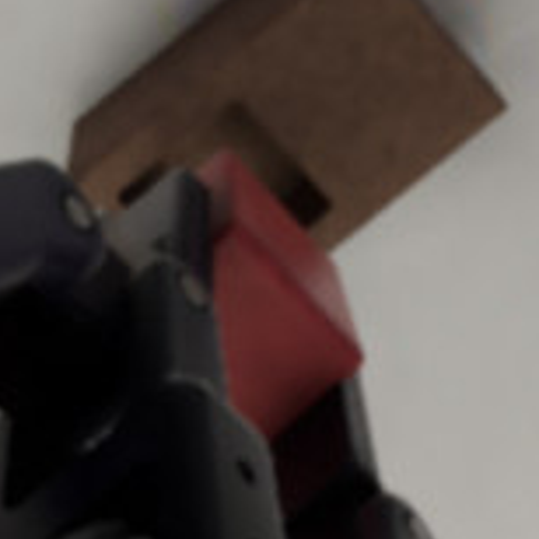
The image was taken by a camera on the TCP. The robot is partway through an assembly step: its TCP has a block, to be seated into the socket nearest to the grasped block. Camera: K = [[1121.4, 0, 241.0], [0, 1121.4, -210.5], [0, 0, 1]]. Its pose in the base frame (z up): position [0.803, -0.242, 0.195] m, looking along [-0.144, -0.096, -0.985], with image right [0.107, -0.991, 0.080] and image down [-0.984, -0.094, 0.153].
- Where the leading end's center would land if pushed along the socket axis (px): [211, 190]
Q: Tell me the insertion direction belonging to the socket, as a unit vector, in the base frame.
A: [0.00, 0.00, -1.00]
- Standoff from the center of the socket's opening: 0.0241 m
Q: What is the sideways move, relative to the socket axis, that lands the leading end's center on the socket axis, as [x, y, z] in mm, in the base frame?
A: [-2.1, -3.0, 0.0]
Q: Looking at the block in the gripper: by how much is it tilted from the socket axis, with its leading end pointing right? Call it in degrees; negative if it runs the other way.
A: 1
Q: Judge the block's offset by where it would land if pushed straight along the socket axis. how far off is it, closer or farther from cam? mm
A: closer, 2.7 mm
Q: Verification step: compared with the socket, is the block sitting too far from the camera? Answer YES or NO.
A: NO
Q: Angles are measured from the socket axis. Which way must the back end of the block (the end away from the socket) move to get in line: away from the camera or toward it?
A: Away from the camera
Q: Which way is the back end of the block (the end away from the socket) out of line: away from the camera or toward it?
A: Toward it
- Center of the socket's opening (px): [225, 201]
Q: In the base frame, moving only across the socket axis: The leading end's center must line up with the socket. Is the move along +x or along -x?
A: -x
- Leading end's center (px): [219, 262]
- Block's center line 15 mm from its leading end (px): [222, 308]
